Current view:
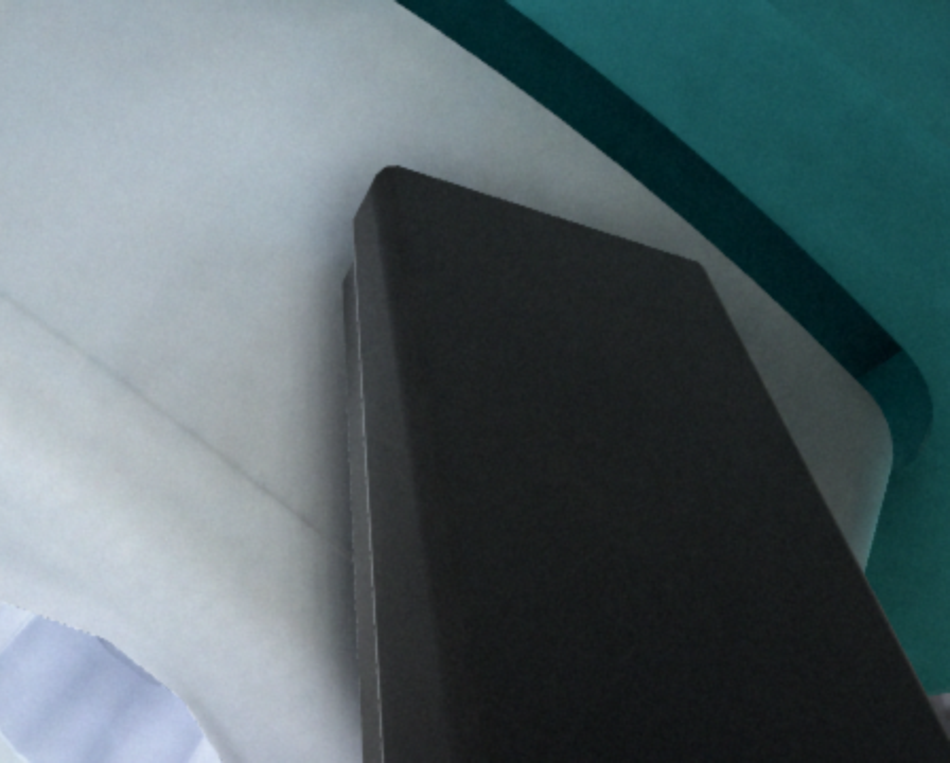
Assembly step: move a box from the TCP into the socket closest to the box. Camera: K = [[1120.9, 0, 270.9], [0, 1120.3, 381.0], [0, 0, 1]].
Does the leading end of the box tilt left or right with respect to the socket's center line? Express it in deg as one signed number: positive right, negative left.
-2

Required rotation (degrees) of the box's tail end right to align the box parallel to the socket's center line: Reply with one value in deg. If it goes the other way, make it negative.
-2

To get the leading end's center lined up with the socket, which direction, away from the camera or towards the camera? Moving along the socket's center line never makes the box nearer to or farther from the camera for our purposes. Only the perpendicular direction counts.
Towards

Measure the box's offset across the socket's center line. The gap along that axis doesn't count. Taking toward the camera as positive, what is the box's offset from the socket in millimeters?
-0.8 mm

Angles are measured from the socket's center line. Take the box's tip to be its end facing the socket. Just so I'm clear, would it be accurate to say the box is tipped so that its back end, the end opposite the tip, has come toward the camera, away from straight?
Yes
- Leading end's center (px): (392, 319)
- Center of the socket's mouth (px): (425, 280)
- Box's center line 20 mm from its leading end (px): (282, 466)
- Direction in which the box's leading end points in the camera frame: [0.52, -0.65, 0.55]
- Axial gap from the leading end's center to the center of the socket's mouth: 5.4 mm
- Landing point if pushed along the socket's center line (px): (421, 284)
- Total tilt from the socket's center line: 4 degrees
